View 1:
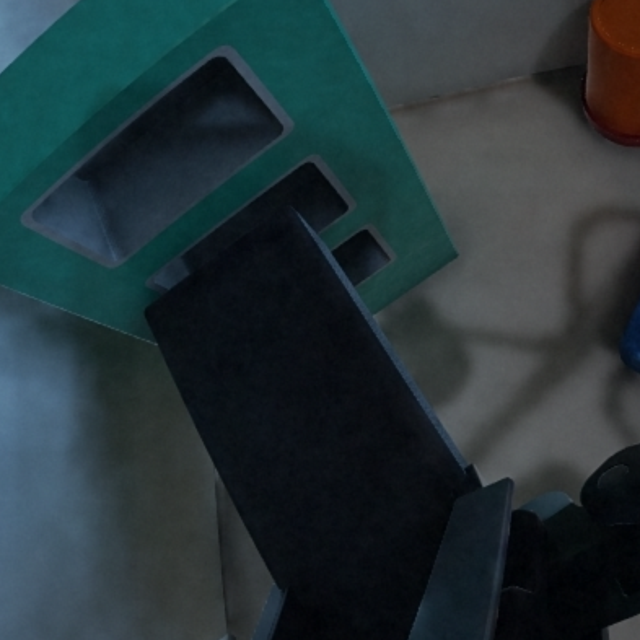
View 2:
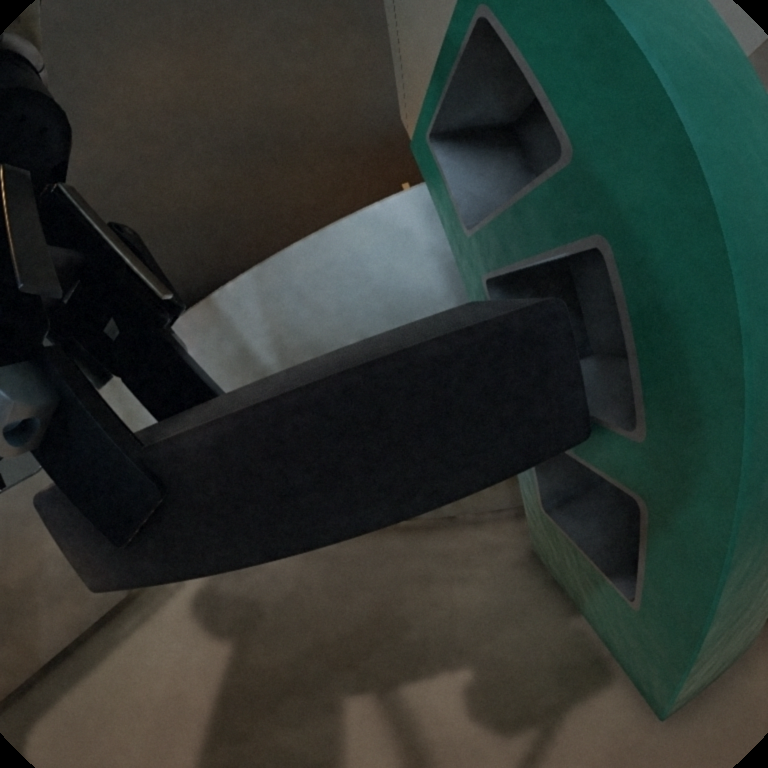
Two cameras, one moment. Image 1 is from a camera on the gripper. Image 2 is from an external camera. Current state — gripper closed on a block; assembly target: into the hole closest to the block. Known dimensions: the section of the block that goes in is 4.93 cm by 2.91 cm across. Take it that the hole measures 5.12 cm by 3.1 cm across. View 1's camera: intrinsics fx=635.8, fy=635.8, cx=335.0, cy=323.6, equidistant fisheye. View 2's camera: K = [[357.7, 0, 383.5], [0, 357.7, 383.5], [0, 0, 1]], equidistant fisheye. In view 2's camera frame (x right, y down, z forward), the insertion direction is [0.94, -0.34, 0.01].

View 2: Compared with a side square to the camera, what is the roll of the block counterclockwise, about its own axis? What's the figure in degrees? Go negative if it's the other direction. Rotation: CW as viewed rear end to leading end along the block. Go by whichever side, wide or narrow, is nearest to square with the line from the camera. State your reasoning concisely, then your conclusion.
Across its leading end, its midline runs from (511, 298) to (540, 407)
Square to the camera, that would run from (505, 300) to (547, 409)
So it's rolled about 16° clockwise
=> -16
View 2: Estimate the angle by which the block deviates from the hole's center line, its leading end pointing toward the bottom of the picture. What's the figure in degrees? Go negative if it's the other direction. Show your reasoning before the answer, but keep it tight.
Leading end at (527, 354)
50 mm back along its center line: (330, 429)
If it were straight, that would be at (329, 427)
The difference has a component of 2.3 px toward the bottom of the picture
At about 4.38 px/mm, that's 2.3 / 4.38 = 0.5 mm
Its rear end leans asin(0.5 / 50) = 1° that way, so its leading end points toward the top of the picture
=> -1
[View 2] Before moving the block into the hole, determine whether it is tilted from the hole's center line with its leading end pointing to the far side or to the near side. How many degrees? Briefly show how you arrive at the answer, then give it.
If it were straight, the block would be seen about 66° from end-on
It's seen about 66° from end-on
Its rear end leans 66 - 66 = 0°
=> 0 degrees
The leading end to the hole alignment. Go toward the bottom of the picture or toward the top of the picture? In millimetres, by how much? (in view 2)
up, 2.4 mm
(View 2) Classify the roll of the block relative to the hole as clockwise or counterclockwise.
clockwise
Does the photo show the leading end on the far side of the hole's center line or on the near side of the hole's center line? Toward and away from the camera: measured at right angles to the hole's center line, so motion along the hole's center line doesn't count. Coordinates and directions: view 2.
far side
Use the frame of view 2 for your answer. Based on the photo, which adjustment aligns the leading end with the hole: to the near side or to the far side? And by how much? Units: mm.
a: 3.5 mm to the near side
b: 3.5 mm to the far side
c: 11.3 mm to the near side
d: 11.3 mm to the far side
c
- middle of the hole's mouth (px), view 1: (255, 242)
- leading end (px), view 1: (234, 272)
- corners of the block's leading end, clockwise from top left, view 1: (138, 307), (286, 199), (322, 240), (191, 333)
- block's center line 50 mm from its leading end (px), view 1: (320, 425)
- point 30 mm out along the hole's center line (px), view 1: (306, 331)
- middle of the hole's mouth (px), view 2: (546, 336)
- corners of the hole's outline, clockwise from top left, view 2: (484, 279), (599, 242), (637, 435), (515, 384)
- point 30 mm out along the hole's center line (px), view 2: (415, 384)
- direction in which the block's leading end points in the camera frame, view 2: [0.94, -0.35, 0.02]
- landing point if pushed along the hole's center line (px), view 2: (530, 353)
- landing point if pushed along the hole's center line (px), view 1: (233, 270)
